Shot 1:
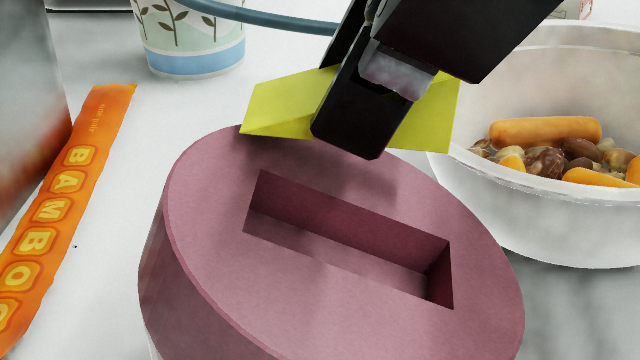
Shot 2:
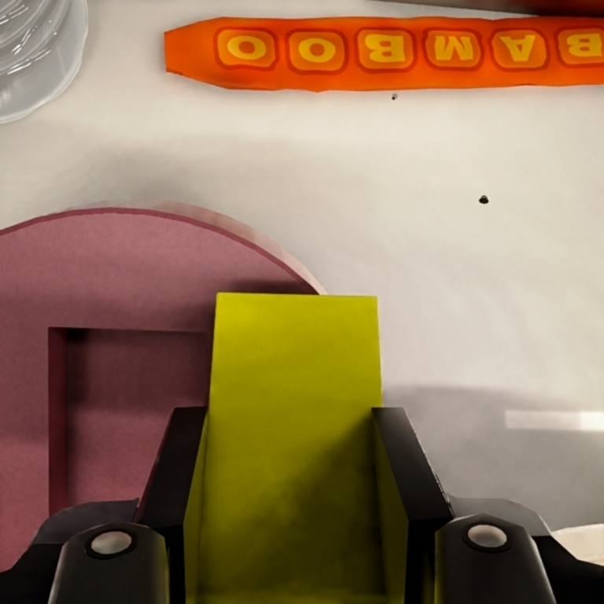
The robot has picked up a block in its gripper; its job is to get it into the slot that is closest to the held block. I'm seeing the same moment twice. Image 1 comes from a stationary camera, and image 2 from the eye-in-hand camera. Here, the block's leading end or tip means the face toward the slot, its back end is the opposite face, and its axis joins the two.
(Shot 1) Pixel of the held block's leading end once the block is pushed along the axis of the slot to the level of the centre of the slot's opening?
(325, 160)
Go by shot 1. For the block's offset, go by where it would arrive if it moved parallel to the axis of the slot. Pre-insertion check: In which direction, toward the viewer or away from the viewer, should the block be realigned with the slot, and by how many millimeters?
Toward the viewer, 30.0 mm
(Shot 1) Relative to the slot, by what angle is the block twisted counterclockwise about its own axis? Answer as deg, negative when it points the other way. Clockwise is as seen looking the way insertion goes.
+1
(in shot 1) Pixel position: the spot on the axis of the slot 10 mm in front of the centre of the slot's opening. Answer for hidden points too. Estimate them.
(367, 210)
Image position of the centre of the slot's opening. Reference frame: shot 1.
(353, 236)
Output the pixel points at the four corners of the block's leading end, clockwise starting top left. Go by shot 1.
(255, 85), (444, 103), (448, 154), (238, 133)
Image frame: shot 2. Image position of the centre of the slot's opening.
(125, 475)
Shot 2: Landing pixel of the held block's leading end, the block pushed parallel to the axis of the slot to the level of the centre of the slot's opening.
(288, 426)
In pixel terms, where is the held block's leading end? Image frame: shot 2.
(292, 460)
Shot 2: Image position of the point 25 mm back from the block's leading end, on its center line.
(300, 479)
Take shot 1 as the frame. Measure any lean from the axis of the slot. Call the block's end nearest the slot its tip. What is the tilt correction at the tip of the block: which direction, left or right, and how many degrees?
Left, 17°
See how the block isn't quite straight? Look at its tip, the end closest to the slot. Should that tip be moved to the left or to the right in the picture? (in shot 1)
Left
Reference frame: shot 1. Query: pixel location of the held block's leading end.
(346, 118)
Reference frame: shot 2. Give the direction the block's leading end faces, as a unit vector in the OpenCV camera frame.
[-0.06, 0.11, 0.99]
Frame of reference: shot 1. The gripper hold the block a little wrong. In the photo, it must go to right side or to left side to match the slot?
Right side
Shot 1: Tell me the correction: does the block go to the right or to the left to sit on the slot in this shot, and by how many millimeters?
To the right, 17.5 millimeters
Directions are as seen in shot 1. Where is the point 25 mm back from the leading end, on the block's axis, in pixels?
(352, 42)
